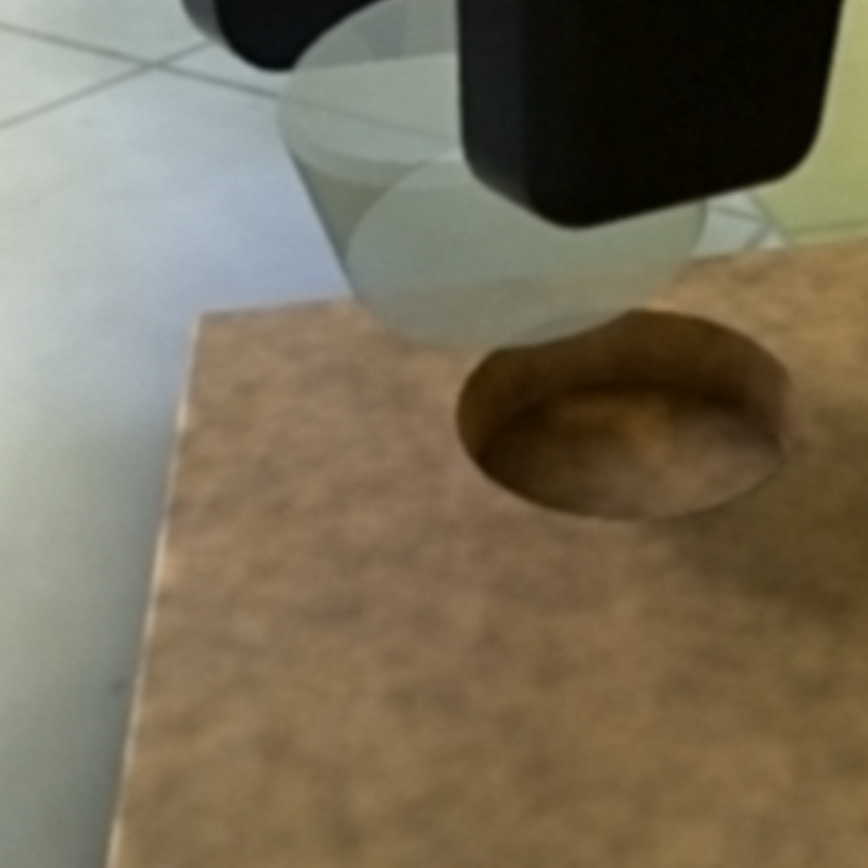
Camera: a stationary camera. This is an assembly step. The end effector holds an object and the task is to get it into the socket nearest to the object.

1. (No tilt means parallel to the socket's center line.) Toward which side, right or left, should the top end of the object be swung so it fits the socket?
right
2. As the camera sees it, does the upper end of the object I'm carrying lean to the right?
No
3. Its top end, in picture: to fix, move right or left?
right
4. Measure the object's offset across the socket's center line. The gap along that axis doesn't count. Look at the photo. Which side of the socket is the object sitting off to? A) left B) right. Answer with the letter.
A
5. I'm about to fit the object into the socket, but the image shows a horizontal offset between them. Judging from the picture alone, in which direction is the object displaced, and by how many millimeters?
Left, 7.1 mm.
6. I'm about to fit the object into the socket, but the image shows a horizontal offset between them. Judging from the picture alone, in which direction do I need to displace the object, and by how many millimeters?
Right, 7.1 mm.
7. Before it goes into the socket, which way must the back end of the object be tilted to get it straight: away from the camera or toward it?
The back end must be tilted 6° away from the camera.
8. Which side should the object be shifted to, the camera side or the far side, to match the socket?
The camera side, 4.6 mm.
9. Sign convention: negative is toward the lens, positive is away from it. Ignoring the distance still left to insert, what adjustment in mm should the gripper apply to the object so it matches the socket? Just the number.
-4.6
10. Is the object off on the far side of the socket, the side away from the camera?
Yes
